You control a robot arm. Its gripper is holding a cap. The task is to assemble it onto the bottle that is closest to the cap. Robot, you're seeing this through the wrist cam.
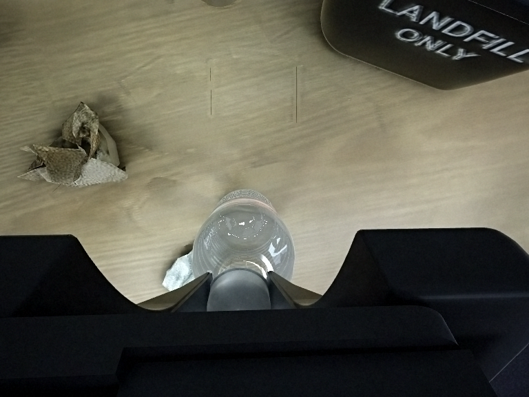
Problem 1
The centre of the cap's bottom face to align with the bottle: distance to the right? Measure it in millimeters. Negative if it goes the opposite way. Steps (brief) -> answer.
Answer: Leading end at (239, 297), bottle at (243, 287)
Gap along the axis ≈ 4.7 mm
Pushed straight on, it lands at (239, 293)
Its miss has a component of 3.7 px to the left
Scale that way ≈ 2.18 px/mm
Offset = 3.7 / 2.18 = 1.7 mm
Final answer: 1.7
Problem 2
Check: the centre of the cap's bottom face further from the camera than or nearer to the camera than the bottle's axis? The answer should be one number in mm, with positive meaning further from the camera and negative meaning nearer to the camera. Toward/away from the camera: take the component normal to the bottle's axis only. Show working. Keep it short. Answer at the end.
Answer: Leading end at (239, 297), bottle at (243, 287)
Gap along the axis ≈ 4.7 mm
Pushed straight on, it lands at (239, 293)
Its miss has a component of 5.2 px further from the camera
Scale that way ≈ 2.1 px/mm
Offset = 5.2 / 2.1 = 2.5 mm
Final answer: 2.5
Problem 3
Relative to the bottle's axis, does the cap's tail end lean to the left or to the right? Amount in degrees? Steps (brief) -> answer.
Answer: Leading end at (239, 297)
10 mm back along its center line: (239, 308)
If it were straight, that would be at (239, 307)
The difference has a component of 0.0 px to the left
At about 2.43 px/mm, that's 0.0 / 2.43 = 0.0 mm
Its tail end leans asin(0.0 / 10) = 0° that way
Final answer: 0°
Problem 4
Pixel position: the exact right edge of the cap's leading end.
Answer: (271, 297)
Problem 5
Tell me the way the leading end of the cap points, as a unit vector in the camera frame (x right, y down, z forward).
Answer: [-0.06, -0.16, 0.99]
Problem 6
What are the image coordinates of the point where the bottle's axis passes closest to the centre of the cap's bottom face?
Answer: (243, 292)
